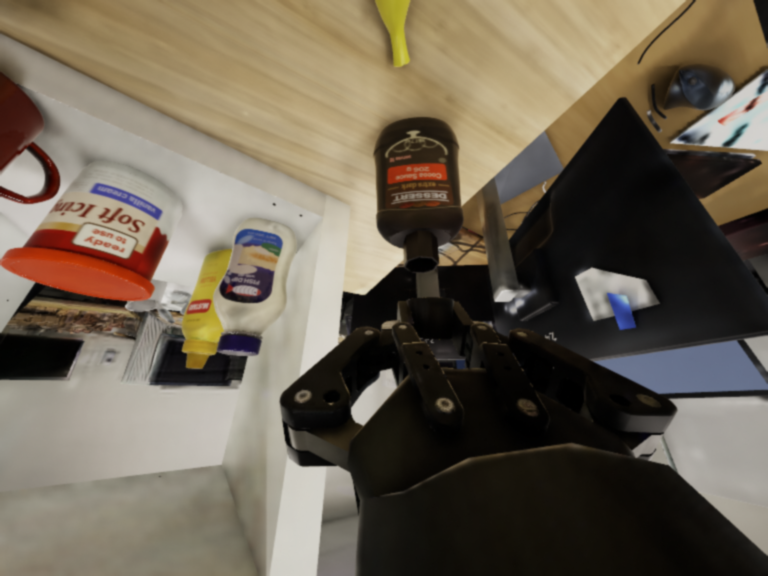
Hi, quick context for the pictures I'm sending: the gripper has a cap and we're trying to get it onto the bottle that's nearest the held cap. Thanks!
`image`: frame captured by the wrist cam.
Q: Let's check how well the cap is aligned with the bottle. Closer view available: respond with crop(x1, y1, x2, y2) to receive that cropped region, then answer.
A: crop(340, 240, 480, 380)
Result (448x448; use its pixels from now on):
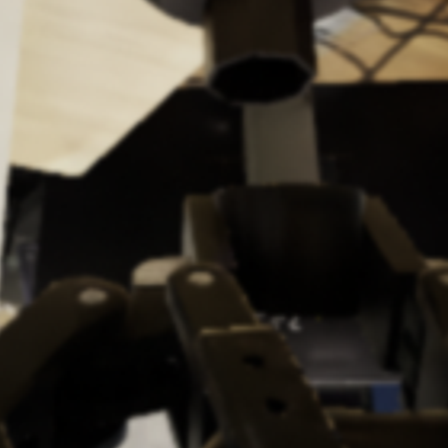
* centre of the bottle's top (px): [260, 81]
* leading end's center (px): [287, 192]
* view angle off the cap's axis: 82.8°
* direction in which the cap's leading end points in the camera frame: [0.01, -0.98, 0.18]
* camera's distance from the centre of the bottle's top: 17.9 cm
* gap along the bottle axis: 28.1 mm
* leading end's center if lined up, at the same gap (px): [265, 193]
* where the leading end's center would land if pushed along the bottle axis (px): [279, 80]
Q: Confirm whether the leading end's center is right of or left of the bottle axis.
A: right
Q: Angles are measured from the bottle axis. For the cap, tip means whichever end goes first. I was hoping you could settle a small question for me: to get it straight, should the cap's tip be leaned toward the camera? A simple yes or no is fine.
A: No
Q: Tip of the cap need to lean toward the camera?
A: No
